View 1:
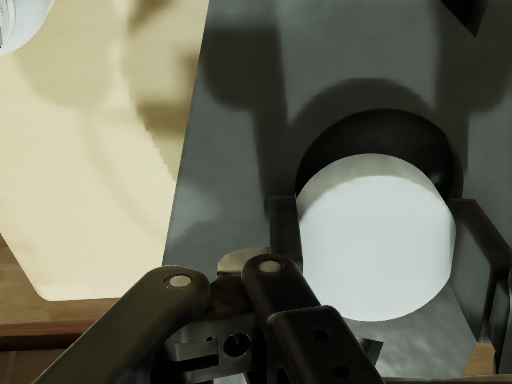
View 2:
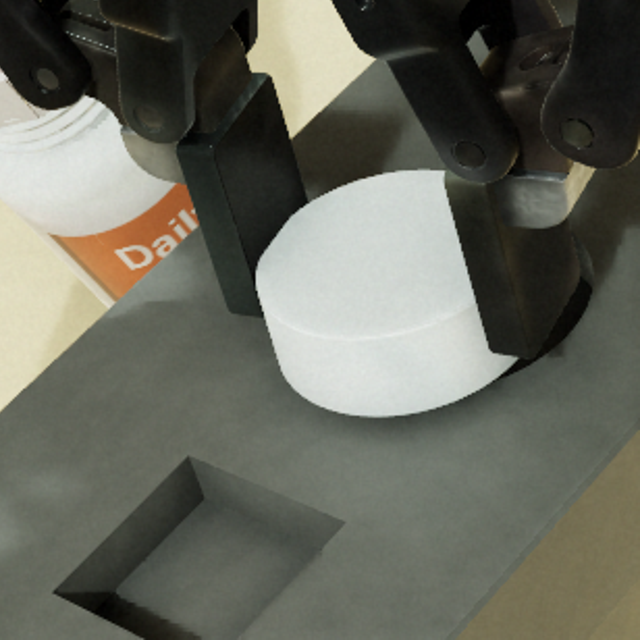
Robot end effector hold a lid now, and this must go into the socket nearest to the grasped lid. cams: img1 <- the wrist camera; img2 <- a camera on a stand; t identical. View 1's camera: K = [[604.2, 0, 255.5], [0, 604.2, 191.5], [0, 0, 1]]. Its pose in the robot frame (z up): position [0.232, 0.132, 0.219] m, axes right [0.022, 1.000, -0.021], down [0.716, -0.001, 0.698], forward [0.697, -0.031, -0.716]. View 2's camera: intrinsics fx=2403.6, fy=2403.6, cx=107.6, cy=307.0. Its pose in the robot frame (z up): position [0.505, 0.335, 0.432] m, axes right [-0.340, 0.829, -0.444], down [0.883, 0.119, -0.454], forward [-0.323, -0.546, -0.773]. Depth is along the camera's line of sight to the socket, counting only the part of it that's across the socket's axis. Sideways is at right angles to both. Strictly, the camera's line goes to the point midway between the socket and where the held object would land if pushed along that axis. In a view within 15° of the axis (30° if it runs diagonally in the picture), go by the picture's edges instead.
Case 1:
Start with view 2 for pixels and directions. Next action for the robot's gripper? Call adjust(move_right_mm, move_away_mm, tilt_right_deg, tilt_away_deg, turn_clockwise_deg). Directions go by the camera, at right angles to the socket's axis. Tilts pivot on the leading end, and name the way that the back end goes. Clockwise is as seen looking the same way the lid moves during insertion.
adjust(8.4, 7.1, 0, -2, 0)
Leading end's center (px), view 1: (366, 225)
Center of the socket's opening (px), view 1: (378, 189)
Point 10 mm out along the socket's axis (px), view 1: (384, 204)
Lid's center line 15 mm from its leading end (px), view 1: (374, 248)
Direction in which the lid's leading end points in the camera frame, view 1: [0.04, -0.36, 0.93]
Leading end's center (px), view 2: (407, 328)
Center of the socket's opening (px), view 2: (450, 296)
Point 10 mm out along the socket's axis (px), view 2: (438, 251)
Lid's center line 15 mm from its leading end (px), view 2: (388, 258)
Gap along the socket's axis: 0.002 m
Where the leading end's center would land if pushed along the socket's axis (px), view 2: (409, 335)
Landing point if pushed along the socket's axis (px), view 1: (365, 223)
